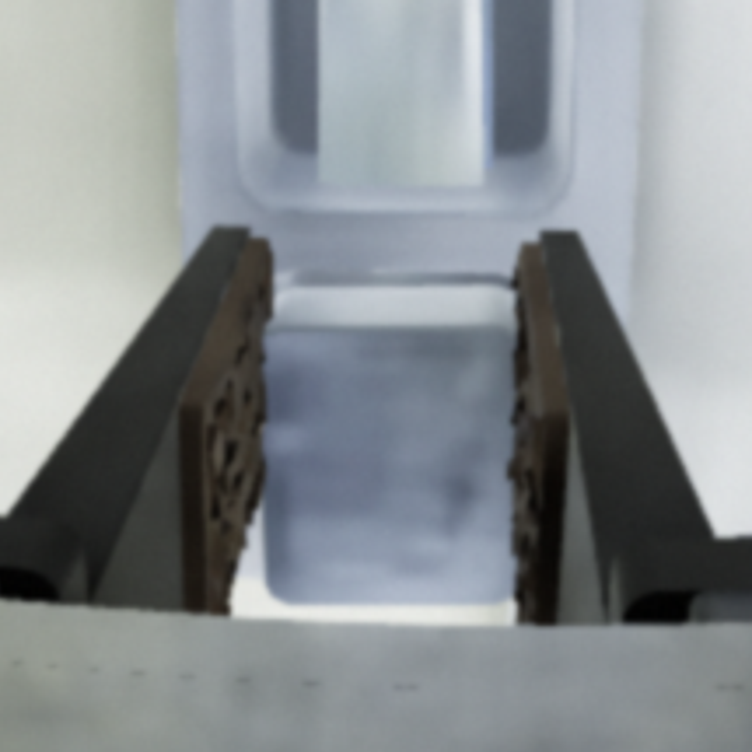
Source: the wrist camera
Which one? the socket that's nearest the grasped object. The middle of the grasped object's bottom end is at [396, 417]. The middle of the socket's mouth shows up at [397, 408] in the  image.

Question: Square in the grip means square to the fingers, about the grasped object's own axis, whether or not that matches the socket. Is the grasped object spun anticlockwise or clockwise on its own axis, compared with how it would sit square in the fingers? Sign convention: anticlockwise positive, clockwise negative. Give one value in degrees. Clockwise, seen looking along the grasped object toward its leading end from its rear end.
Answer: 2
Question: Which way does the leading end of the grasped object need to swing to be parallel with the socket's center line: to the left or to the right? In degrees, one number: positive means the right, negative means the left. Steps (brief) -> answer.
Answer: Leading end at [396, 417]
10 mm back along its center line: [393, 449]
If it were straight, that would be at [392, 455]
The difference has a component of 0.1 px to the right
At about 9.32 px/mm, that's 0.1 / 9.32 = 0.0 mm
Its rear end leans asin(0.0 / 10) = 0° that way
So: 0
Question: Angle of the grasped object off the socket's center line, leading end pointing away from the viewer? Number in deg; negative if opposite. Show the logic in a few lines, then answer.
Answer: If it were straight, the grasped object would be seen about 25° from end-on
It's seen about 20° from end-on
Its rear end leans 25 - 20 = 5° toward the viewer, so its leading end points away from the viewer
So: 5
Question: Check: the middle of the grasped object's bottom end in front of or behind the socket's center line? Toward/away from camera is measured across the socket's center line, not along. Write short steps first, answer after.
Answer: Leading end at [396, 417], socket at [397, 408]
Gap along the axis ≈ 17.9 mm
Pushed straight in, it lands at [404, 357]
Its miss has a component of 50.6 px toward the viewer
Scale that way ≈ 7.3 px/mm
Offset = 50.6 / 7.3 = 6.9 mm
So: In front
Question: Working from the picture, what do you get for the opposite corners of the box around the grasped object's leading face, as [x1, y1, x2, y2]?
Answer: [271, 281, 517, 542]
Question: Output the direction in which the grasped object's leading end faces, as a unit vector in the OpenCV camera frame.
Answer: [0.13, -0.10, 0.99]
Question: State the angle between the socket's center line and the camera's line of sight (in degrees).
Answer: 24
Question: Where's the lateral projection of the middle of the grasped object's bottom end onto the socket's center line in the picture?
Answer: [389, 471]
